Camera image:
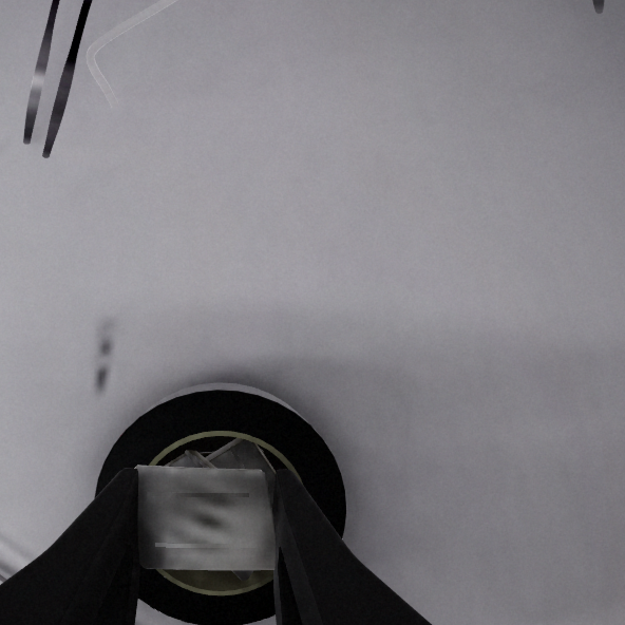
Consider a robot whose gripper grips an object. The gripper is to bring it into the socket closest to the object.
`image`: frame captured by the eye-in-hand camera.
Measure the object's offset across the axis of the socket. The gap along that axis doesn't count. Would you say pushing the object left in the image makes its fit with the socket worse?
Yes
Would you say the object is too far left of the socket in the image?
Yes
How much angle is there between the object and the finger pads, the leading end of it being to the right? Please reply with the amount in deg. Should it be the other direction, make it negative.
0
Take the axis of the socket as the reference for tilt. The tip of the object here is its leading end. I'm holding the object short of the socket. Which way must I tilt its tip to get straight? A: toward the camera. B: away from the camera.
A
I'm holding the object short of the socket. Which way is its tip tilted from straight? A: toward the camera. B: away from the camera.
B
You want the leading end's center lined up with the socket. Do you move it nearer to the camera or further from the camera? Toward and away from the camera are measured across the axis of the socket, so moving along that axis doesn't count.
Further
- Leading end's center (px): (208, 515)
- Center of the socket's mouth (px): (220, 517)
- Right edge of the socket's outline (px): (303, 520)
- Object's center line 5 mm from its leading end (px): (207, 517)
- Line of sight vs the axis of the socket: 18°
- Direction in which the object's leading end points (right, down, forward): [0.03, 0.23, 0.97]
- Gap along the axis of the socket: 7.7 mm
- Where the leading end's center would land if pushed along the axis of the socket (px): (208, 504)
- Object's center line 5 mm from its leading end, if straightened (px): (207, 523)
